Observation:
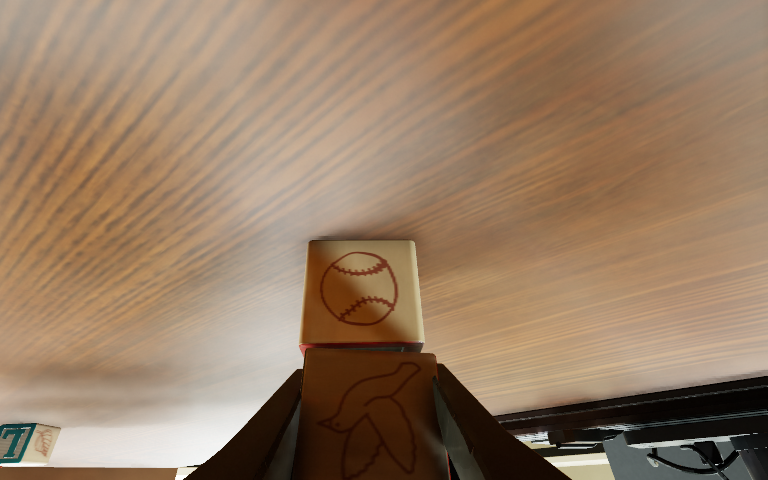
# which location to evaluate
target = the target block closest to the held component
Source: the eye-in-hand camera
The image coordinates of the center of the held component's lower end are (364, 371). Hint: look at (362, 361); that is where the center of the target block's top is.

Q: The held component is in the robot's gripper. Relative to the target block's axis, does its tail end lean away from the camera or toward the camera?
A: toward

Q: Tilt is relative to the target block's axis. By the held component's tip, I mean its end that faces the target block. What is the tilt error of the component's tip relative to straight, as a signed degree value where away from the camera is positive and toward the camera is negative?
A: +7°

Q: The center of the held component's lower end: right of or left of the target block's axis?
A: right

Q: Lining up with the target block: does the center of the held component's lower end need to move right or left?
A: left

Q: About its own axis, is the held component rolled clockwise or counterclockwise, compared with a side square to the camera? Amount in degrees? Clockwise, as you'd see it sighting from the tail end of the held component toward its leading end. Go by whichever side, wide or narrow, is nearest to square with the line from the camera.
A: clockwise, 7°

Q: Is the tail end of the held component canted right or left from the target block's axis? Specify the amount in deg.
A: left, 1°

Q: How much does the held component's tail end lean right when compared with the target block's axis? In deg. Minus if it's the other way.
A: -1

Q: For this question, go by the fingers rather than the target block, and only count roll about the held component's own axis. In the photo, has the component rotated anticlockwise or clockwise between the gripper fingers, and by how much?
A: It has rotated 8° clockwise between the fingers.

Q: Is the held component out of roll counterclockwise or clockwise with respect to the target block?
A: clockwise

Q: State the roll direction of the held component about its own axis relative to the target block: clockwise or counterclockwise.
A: clockwise

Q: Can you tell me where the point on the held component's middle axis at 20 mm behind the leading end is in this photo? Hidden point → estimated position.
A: (363, 459)

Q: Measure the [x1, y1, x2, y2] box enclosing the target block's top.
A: [296, 342, 426, 377]

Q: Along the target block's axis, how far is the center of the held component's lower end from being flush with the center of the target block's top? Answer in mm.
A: 3 mm

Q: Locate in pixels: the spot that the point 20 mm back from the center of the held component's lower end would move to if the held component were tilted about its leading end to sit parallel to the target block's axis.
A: (365, 460)

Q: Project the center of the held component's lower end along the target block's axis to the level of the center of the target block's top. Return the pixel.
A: (364, 361)
